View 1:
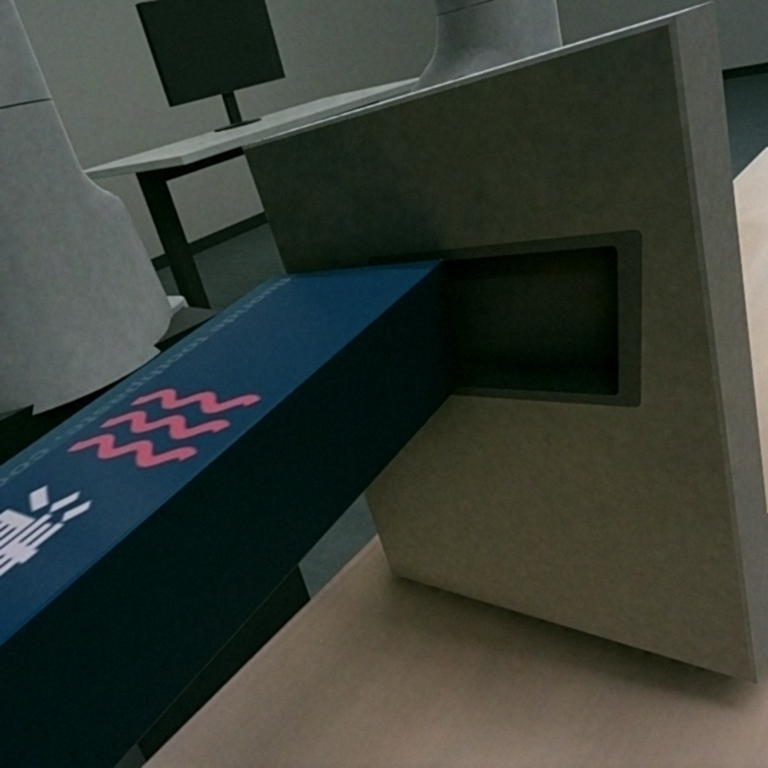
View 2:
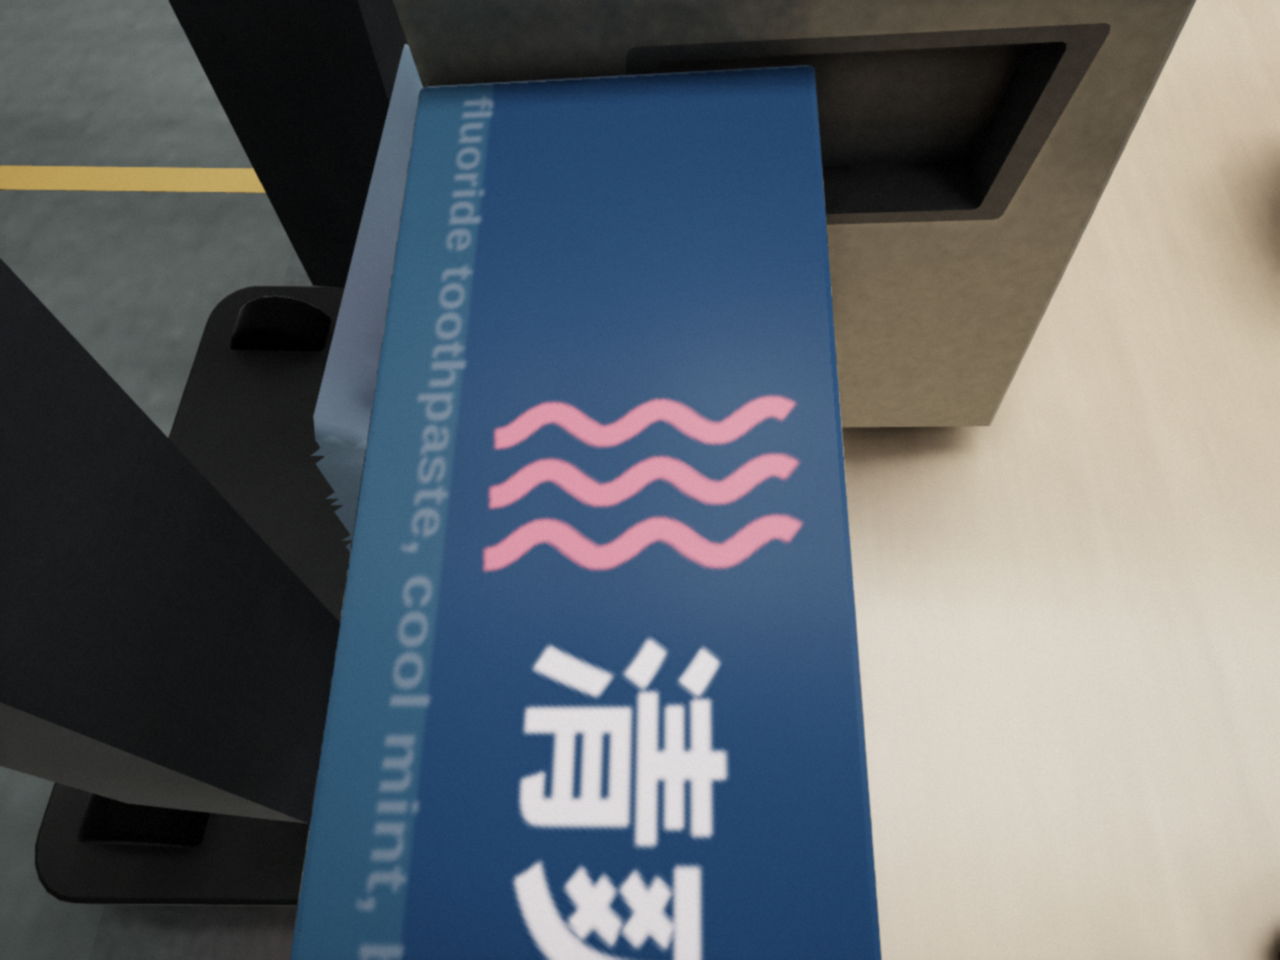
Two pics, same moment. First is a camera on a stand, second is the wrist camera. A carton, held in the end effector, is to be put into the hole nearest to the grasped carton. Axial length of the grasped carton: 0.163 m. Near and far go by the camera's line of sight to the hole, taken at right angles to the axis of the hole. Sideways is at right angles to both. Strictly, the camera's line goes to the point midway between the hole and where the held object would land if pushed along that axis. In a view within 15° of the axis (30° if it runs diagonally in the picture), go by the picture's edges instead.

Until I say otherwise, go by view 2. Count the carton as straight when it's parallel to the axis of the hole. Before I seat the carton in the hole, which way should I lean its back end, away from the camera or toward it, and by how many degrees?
Toward the camera, by 4.9 degrees.
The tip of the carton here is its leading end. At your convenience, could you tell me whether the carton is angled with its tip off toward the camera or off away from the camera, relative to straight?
Toward
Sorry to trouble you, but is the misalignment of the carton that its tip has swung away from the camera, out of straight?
No
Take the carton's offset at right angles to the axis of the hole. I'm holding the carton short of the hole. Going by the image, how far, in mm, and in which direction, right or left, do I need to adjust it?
32 mm, right
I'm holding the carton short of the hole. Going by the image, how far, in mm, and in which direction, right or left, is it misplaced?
32 mm, left
